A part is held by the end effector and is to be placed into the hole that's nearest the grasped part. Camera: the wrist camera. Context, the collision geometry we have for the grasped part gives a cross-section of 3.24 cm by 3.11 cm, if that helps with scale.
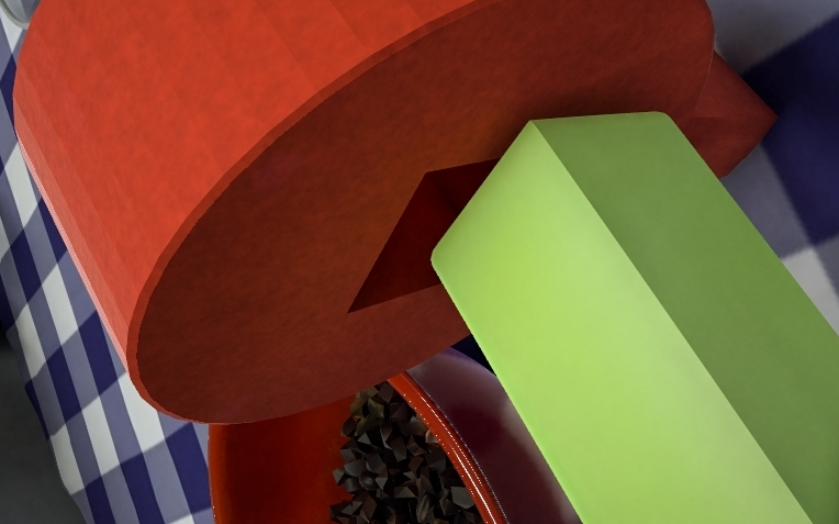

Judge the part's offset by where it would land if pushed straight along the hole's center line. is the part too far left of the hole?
no

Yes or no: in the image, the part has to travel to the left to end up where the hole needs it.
Yes

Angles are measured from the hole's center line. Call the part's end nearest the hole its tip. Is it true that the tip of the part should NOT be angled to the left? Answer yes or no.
no

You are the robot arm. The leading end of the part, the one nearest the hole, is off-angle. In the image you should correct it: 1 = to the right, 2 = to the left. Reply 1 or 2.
2

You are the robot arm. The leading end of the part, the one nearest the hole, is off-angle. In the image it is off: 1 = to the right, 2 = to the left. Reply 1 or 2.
1

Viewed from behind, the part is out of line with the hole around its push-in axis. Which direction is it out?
Clockwise

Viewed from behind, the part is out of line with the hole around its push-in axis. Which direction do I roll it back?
Counterclockwise

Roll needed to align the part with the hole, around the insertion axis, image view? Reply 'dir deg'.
ccw 3
